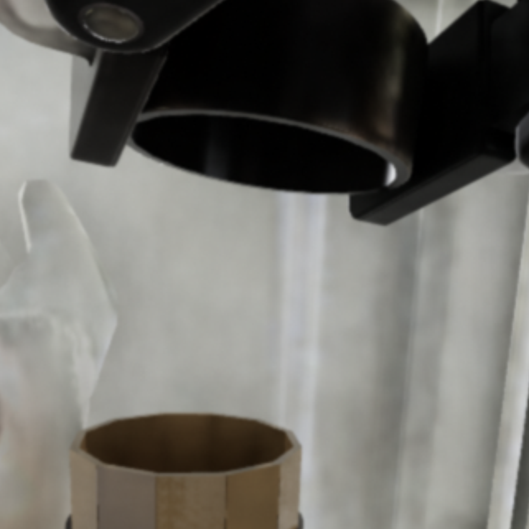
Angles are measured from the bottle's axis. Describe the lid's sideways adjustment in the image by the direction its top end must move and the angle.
Left, 5°

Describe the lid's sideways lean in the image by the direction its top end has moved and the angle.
Right, 5°

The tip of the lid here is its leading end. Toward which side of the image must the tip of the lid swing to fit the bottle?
Right

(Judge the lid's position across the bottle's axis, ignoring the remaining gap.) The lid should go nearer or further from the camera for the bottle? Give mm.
Further, 3.9 mm.

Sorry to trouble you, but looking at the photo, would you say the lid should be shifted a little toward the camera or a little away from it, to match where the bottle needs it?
away

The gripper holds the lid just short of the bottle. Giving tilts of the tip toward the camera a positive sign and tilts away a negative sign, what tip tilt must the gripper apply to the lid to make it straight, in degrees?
-8°

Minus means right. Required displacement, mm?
11.0 mm

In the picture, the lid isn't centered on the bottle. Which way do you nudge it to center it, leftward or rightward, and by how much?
Leftward, 11.0 mm

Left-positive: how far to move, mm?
11.0 mm
